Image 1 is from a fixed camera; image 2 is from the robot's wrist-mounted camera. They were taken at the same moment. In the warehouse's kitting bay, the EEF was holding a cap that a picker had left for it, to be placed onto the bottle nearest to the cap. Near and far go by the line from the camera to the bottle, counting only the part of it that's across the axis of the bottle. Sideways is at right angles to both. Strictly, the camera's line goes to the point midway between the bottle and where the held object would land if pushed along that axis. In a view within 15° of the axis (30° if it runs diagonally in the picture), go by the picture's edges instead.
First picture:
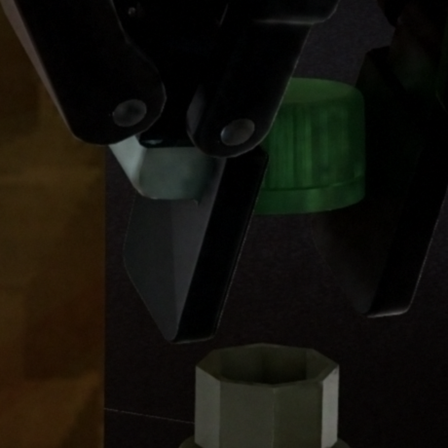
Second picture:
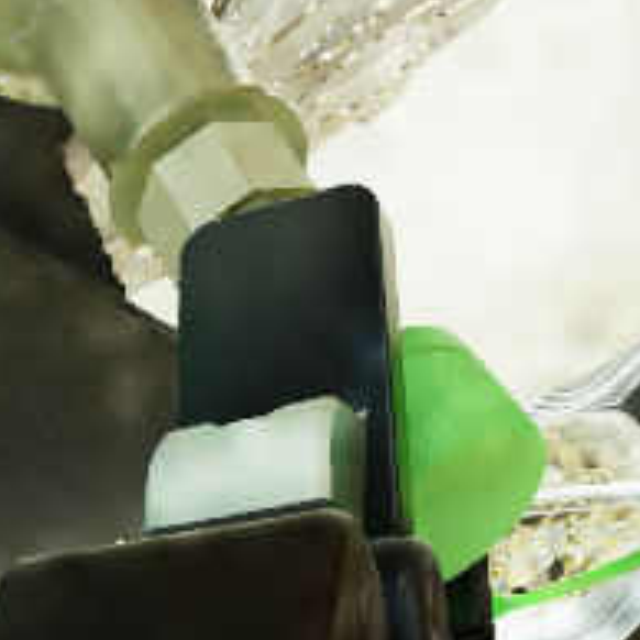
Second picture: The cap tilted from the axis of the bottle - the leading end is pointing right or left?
left

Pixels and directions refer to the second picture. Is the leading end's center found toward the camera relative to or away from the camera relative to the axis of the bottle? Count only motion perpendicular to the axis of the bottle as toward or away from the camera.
away

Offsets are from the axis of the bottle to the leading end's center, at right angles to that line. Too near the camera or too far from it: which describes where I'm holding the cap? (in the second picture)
Too far from it.

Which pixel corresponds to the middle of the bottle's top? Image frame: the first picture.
(267, 365)

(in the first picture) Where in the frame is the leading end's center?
(275, 196)

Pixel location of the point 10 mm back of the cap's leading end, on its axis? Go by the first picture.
(275, 129)

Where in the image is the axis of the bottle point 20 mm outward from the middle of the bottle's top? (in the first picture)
(270, 235)

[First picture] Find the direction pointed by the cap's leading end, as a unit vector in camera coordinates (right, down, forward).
[0.01, 0.97, 0.22]

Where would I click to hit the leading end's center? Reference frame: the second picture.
(366, 418)

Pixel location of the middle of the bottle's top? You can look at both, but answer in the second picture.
(260, 255)

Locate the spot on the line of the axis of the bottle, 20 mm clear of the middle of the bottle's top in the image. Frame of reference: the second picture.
(337, 377)

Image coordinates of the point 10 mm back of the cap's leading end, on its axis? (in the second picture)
(417, 484)

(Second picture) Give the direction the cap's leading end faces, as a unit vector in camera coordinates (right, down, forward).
[-0.50, -0.69, 0.53]

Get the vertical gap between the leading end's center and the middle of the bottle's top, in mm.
25.8

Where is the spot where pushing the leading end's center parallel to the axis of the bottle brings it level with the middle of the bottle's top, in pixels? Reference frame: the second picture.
(264, 258)

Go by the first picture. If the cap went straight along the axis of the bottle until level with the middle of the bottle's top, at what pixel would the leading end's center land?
(272, 363)
